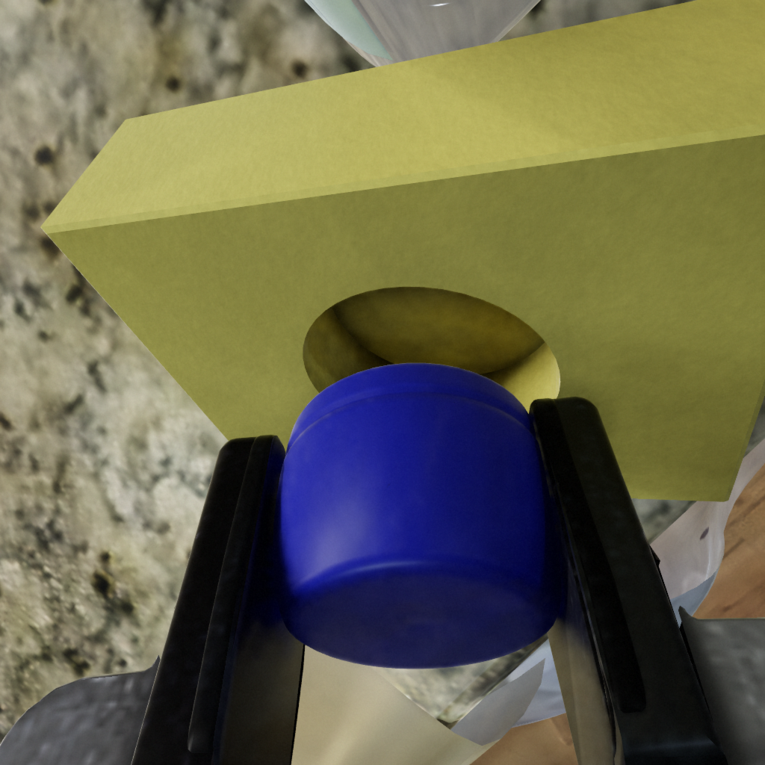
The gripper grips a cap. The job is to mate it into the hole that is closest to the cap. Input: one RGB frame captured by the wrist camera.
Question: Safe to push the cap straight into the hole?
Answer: No. Tilt the cap's back end 10.0° left and 7.4° away from the camera, pivoting on its leading end. Then push it straight in.
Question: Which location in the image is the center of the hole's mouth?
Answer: x=427, y=379
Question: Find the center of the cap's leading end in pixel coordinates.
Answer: x=411, y=439
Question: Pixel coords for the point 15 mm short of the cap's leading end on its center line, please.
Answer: x=416, y=549
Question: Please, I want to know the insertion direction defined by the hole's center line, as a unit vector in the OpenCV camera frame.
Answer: [0.18, -0.80, 0.58]
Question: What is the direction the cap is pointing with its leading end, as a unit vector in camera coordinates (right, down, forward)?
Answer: [0.00, -0.73, 0.68]
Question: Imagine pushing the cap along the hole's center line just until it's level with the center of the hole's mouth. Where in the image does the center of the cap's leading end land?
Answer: x=422, y=378
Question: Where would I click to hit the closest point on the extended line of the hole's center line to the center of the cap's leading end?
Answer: x=416, y=440
